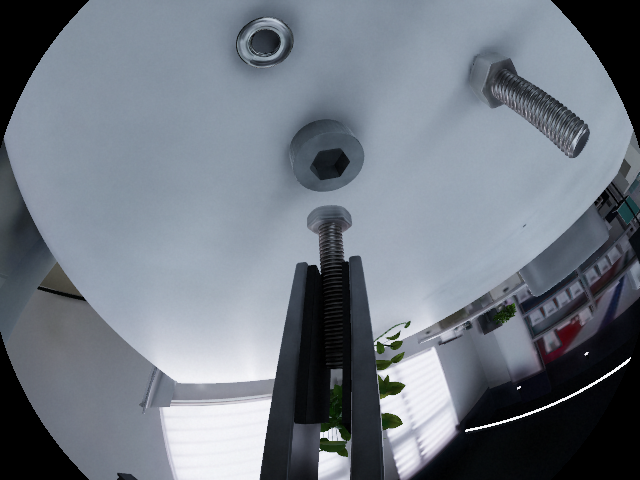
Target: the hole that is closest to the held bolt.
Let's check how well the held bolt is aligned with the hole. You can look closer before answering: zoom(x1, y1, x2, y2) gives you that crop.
zoom(160, 40, 510, 390)
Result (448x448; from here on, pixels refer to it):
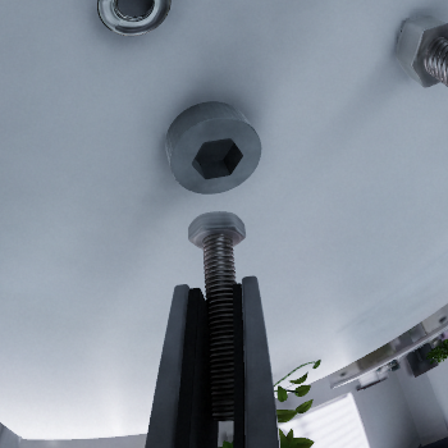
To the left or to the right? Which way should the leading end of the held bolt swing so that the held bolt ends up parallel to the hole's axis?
left
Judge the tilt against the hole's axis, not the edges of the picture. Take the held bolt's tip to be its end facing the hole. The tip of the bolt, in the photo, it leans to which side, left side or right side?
right
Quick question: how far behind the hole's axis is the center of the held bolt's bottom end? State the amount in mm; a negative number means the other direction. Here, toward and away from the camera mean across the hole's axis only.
6.7
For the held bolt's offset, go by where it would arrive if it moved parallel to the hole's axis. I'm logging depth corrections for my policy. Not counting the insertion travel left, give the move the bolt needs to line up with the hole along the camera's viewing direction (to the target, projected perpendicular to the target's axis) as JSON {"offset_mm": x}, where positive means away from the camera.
{"offset_mm": -6.7}
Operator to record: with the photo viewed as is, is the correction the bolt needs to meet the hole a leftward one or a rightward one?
Rightward
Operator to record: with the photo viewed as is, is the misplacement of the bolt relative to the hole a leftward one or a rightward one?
Leftward
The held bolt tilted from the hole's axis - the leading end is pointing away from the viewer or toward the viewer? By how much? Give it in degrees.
9° toward
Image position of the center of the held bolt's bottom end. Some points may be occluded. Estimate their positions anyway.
(216, 224)
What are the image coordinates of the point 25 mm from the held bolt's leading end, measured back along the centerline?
(221, 298)
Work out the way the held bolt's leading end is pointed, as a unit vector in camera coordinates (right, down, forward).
[-0.05, -0.92, 0.39]
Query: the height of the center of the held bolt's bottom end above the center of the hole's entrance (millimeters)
22.4
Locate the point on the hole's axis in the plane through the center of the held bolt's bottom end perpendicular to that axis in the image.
(236, 201)
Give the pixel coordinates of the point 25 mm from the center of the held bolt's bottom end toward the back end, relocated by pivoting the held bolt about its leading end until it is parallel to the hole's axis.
(238, 289)
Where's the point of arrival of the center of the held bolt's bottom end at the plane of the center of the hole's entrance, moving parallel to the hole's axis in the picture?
(201, 181)
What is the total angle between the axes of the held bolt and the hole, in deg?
16
